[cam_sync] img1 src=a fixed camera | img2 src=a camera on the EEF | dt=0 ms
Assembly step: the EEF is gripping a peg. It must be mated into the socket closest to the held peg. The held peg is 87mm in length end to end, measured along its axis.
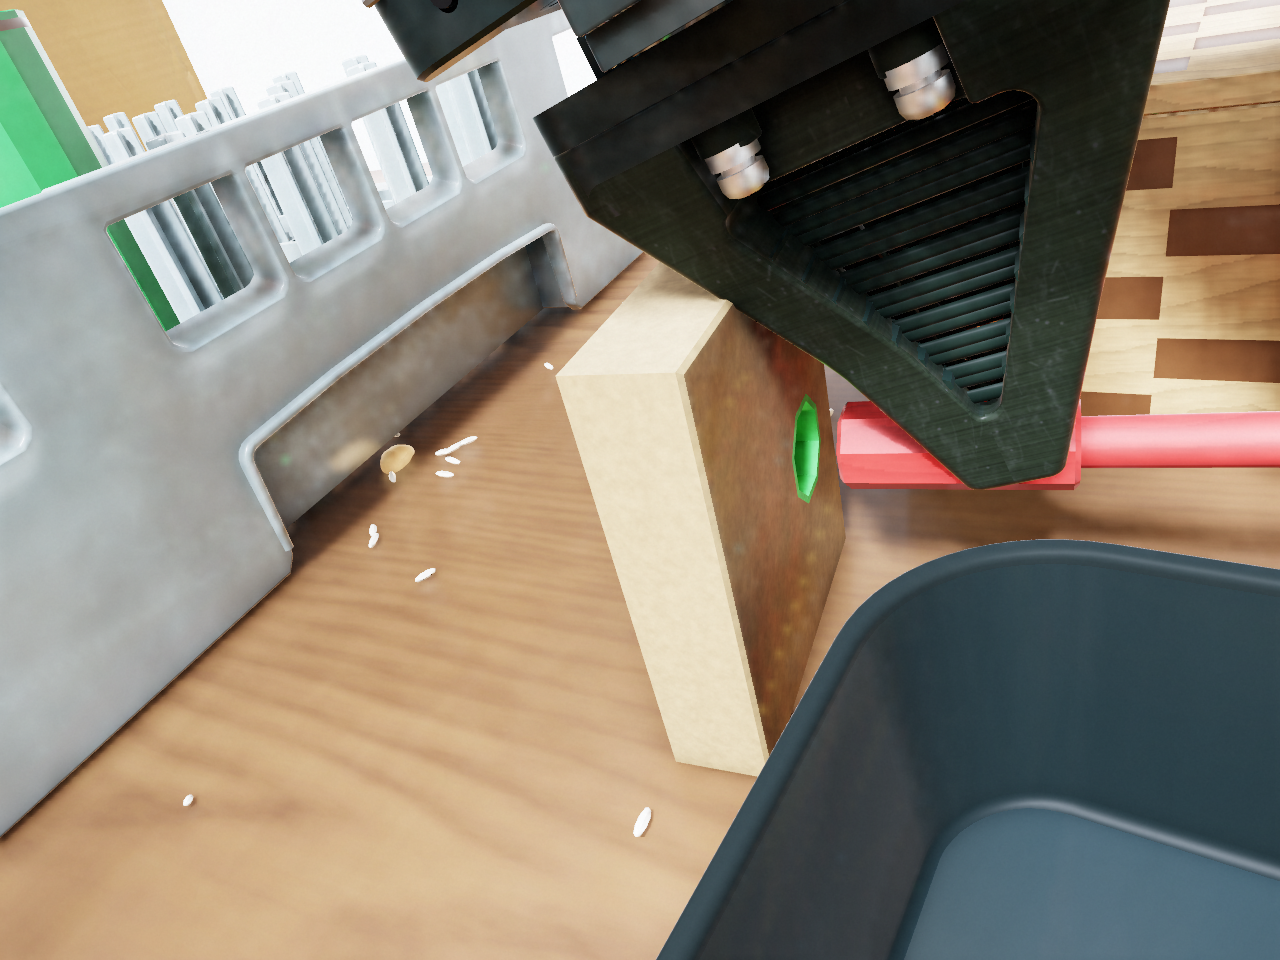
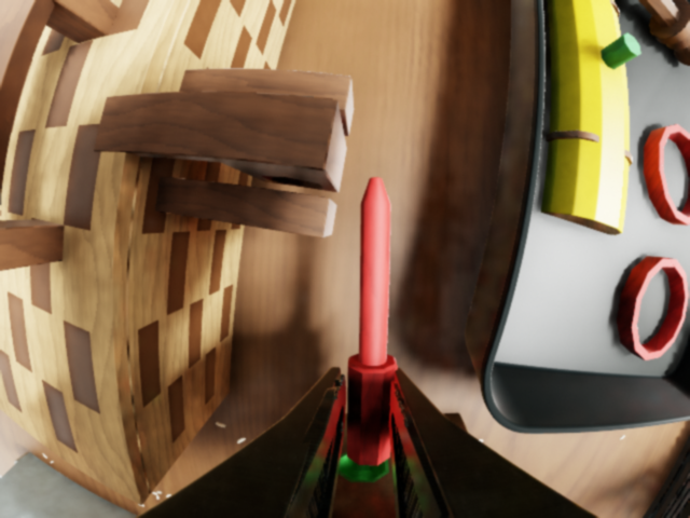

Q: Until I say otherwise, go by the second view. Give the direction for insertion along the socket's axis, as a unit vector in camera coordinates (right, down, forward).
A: [-0.02, 0.99, 0.10]
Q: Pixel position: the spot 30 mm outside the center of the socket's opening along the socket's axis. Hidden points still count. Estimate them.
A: [366, 394]
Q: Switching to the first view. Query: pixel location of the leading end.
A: [844, 445]
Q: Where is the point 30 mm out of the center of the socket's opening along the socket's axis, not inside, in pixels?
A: [988, 451]
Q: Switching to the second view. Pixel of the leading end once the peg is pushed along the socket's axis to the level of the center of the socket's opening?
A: [367, 468]
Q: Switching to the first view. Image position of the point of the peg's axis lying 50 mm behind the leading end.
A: [1186, 440]
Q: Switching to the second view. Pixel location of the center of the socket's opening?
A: [362, 464]
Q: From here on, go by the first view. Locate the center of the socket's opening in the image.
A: [807, 449]
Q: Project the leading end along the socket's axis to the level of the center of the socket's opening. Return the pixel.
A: [803, 445]
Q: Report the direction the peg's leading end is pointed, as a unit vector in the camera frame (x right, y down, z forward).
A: [-0.90, 0.00, 0.43]
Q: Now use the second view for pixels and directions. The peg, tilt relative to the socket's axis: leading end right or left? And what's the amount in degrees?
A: right, 1 degree
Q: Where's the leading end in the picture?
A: [368, 453]
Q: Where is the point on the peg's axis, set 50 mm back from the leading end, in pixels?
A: [373, 314]
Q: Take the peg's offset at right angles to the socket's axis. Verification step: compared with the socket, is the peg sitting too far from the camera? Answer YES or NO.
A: NO
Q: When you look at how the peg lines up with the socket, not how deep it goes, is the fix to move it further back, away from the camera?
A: Yes
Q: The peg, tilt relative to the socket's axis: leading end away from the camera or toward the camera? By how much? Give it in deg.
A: away, 1 degree
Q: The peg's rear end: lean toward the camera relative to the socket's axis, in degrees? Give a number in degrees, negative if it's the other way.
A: 1
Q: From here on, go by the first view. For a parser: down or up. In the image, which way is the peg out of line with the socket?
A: up
